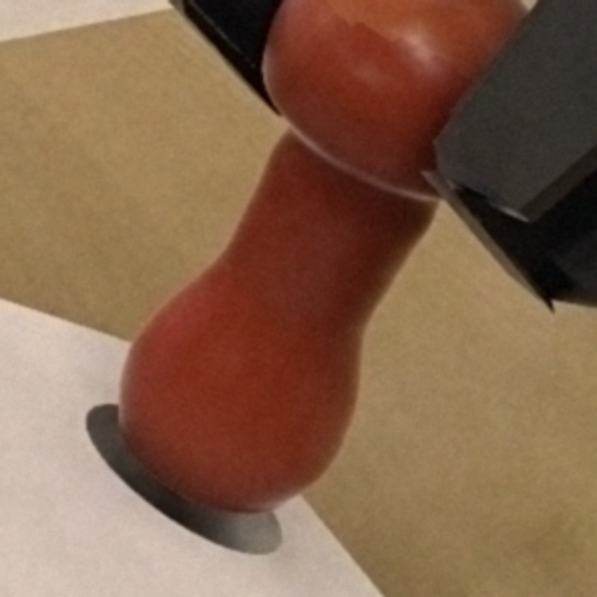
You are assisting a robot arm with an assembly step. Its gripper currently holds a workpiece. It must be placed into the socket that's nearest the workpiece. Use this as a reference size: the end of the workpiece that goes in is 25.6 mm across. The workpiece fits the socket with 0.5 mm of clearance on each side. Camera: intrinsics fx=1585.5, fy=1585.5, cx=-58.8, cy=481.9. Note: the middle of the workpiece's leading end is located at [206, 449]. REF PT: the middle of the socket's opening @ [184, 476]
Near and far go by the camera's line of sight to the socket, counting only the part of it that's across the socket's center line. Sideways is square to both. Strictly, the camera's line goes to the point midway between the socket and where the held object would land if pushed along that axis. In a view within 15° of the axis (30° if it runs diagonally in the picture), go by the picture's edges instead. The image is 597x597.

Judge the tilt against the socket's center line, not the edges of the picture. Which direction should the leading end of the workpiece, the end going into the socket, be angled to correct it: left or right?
left
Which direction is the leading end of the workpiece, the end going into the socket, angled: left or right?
right
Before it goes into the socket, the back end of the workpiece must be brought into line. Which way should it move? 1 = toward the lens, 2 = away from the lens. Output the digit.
2
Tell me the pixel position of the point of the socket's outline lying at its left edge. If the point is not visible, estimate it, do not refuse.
[90, 409]
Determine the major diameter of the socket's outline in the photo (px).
234 px
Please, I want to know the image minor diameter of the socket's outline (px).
80 px
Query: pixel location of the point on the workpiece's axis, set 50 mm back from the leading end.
[422, 56]
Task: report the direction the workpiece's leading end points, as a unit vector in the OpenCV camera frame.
[-0.30, 0.72, 0.62]
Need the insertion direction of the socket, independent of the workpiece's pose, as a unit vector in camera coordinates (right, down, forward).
[-0.49, 0.76, 0.42]
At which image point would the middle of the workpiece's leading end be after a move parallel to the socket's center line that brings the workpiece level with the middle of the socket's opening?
[185, 477]
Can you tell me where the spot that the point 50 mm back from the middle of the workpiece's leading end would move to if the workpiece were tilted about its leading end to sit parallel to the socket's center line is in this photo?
[487, 64]
